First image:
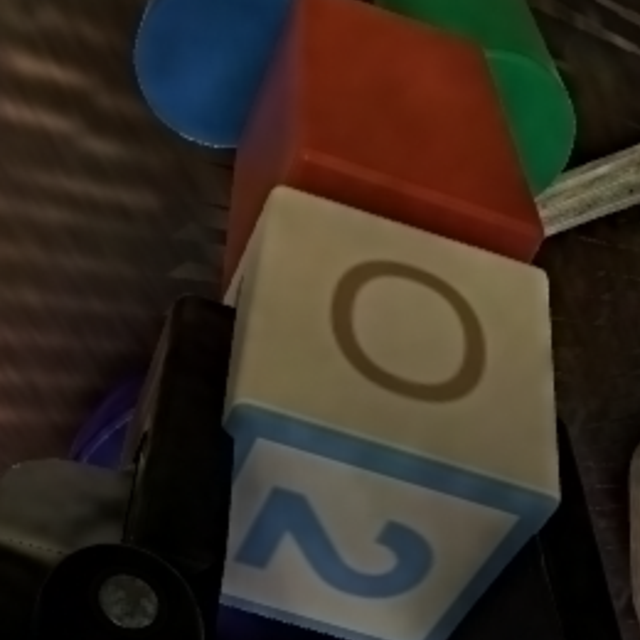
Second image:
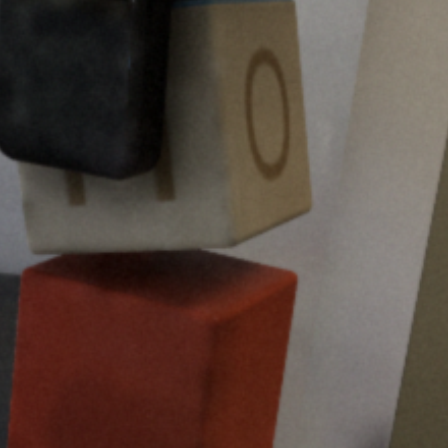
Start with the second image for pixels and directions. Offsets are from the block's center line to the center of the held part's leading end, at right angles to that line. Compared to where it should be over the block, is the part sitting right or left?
right
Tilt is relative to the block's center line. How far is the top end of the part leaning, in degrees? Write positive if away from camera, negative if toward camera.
+7°
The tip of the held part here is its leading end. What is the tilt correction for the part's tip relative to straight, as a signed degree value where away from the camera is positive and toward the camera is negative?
+7°
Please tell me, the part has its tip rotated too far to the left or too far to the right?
Too far to the right.
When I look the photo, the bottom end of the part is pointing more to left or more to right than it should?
right
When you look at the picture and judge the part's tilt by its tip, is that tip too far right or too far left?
The tip is too far right.
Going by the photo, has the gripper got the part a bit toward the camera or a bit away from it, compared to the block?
A bit away from the camera, 2 mm.
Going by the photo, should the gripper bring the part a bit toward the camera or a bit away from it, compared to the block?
A bit toward the camera, 2 mm.
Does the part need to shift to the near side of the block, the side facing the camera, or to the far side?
near
